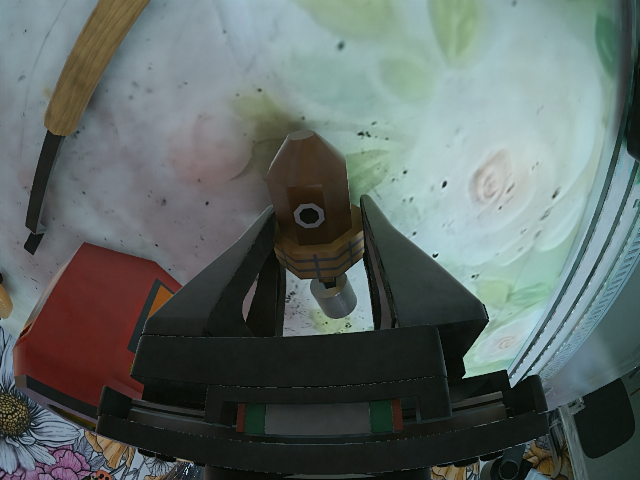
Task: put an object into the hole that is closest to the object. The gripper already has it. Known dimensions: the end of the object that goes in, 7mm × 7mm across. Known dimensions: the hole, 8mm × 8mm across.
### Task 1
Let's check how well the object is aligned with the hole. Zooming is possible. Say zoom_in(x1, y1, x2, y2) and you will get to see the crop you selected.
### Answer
zoom_in(270, 210, 370, 310)
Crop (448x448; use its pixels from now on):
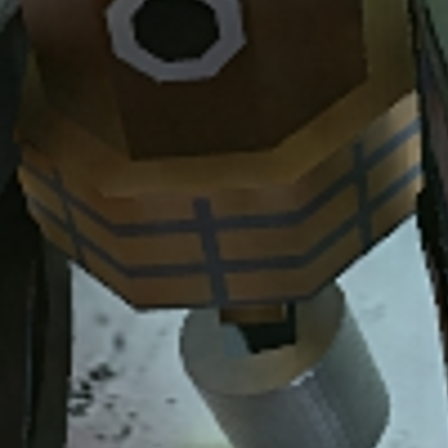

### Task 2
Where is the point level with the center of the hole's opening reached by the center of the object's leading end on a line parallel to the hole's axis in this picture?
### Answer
(259, 309)

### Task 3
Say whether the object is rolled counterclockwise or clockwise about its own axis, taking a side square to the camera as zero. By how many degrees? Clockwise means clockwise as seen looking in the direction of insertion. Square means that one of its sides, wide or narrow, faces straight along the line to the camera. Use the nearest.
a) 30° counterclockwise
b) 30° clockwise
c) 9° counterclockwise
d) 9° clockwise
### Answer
d

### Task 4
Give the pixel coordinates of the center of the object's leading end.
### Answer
(254, 300)

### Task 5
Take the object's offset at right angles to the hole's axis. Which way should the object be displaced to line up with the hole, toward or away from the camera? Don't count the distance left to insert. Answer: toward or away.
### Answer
toward

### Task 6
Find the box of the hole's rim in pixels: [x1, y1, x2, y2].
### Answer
[224, 286, 297, 361]

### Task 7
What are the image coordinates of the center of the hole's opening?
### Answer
(260, 323)

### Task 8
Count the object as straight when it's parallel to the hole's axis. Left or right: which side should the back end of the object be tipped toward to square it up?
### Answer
Left
